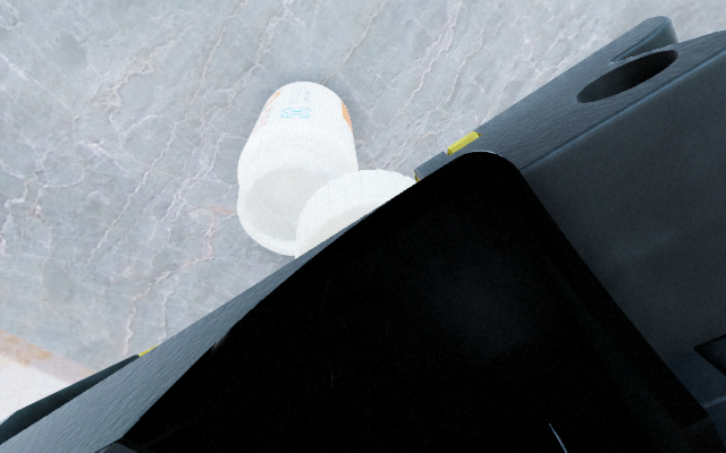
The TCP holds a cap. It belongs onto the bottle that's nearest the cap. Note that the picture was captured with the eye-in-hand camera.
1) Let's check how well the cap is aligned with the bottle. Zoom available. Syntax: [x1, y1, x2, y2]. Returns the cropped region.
[110, 0, 510, 400]
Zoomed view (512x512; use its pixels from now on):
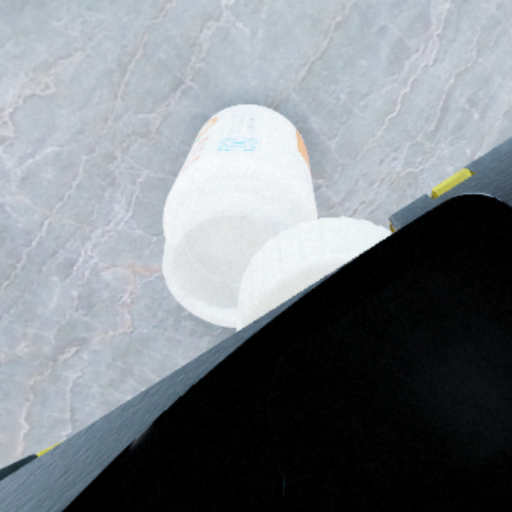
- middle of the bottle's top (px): (236, 273)
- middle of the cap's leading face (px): (331, 299)
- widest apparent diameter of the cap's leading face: 183 px
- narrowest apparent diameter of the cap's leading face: 146 px
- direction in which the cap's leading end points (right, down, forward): [-0.10, -0.58, 0.81]
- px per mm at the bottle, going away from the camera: 3.4
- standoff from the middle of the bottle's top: 12.7 mm
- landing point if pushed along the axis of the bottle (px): (326, 269)

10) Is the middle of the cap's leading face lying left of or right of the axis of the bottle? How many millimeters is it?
right, 22.3 mm

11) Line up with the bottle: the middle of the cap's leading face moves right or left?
left
